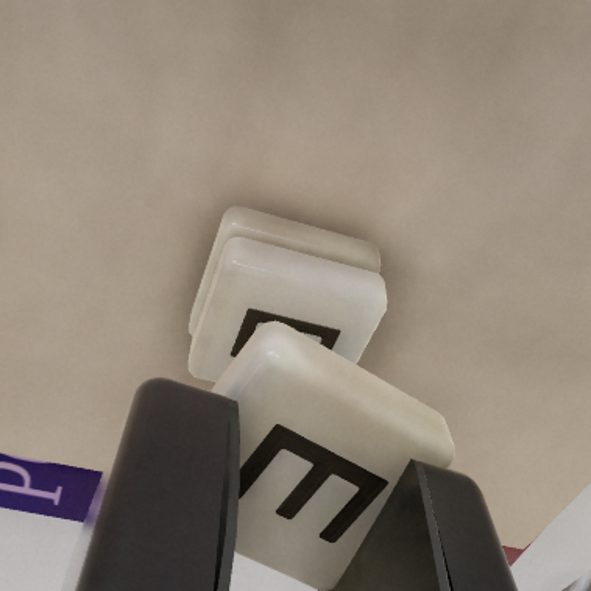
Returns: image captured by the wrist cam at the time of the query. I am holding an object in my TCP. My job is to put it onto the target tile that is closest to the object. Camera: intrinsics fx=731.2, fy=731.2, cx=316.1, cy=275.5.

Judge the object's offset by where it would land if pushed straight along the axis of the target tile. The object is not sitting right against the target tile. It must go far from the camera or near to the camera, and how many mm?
Far from the camera, by 8 mm.
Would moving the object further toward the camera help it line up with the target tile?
No
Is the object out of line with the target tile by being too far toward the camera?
Yes
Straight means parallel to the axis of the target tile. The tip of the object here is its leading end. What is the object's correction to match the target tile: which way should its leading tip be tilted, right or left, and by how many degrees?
Right, 2 degrees
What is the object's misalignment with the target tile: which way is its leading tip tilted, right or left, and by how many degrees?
Left, 2 degrees
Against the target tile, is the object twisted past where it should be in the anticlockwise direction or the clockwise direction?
clockwise
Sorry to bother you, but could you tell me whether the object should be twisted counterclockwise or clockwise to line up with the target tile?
Counterclockwise
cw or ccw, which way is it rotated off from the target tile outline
cw
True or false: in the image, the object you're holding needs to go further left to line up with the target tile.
True
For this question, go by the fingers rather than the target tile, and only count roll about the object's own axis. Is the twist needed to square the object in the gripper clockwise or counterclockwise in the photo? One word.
counterclockwise
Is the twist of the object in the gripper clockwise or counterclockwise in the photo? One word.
clockwise
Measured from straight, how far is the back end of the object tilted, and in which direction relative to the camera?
14°, toward the camera
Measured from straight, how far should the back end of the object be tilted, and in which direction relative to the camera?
14°, away from the camera
